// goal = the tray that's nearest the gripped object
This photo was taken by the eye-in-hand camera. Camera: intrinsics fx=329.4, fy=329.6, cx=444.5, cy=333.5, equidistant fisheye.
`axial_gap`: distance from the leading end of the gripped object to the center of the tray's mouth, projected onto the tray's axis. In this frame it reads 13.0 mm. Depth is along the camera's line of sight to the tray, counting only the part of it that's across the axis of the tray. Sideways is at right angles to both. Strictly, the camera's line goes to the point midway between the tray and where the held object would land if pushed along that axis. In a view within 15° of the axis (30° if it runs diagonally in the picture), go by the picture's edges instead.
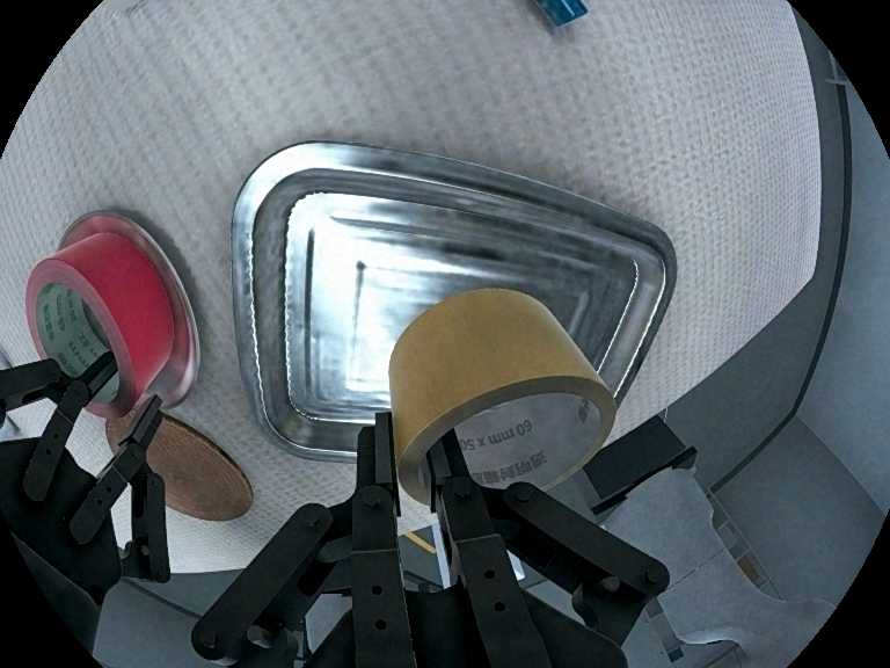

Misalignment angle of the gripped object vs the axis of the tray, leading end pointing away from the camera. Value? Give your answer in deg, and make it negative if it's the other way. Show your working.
If it were straight, the gripped object would be seen about 38° from end-on
It's seen about 45° from end-on
Its tail end leans 45 - 38 = 7° away from the camera, so its leading end points towards the camera
=> -7

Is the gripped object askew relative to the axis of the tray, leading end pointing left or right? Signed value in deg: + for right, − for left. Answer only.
+2
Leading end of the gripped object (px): (478, 368)
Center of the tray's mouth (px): (478, 354)
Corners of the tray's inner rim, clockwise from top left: (258, 165), (676, 256), (585, 447), (271, 444)
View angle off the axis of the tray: 36°
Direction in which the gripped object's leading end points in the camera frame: [-0.18, -0.58, 0.80]
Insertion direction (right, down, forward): [-0.18, -0.48, 0.86]
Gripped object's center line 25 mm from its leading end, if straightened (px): (493, 399)
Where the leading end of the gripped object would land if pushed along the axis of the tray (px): (472, 354)
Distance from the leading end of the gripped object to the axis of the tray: 3.2 mm
